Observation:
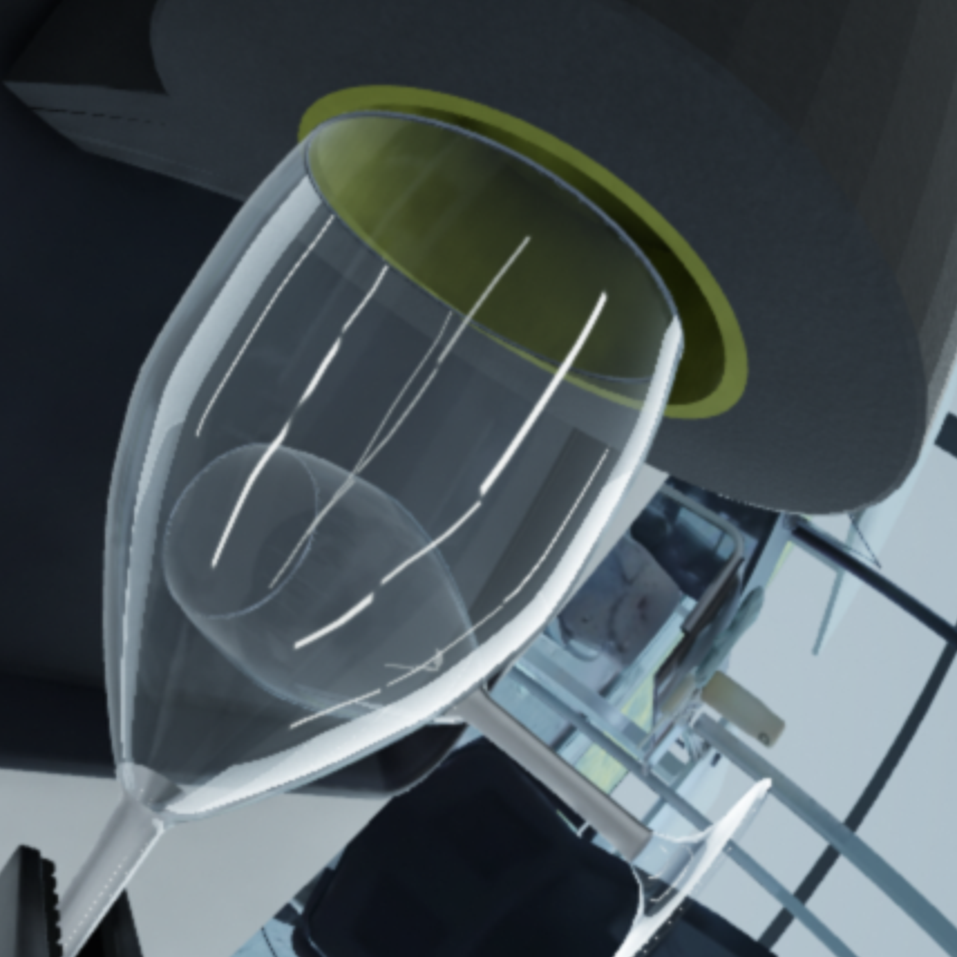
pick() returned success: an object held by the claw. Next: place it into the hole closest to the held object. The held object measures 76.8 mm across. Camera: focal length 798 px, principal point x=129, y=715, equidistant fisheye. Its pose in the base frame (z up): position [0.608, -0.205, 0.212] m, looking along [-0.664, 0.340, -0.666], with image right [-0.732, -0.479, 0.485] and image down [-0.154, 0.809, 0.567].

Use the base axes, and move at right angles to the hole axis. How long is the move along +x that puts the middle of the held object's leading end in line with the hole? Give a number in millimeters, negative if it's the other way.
-4
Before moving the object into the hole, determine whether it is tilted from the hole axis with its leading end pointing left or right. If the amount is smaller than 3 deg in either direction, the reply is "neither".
neither
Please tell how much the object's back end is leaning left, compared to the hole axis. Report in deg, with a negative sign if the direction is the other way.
-1
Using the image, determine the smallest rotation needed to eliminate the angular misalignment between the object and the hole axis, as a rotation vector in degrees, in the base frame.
[-1, 0, 0]
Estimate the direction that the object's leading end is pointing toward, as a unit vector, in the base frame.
[-0.04, -1.00, -0.01]
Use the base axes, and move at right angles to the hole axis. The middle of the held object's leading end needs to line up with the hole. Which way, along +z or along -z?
+z
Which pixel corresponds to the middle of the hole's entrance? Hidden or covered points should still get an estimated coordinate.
x=516, y=265
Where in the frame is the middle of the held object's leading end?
x=491, y=253
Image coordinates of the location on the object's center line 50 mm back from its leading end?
x=343, y=494
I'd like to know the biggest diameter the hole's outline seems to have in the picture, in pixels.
470 px
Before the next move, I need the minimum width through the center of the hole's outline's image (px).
183 px
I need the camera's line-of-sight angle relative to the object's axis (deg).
66 deg
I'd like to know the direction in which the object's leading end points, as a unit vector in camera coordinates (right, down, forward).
[0.50, -0.81, -0.30]
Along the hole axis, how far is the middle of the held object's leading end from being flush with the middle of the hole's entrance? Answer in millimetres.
1 mm
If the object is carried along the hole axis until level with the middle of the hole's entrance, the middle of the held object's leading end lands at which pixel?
x=494, y=247
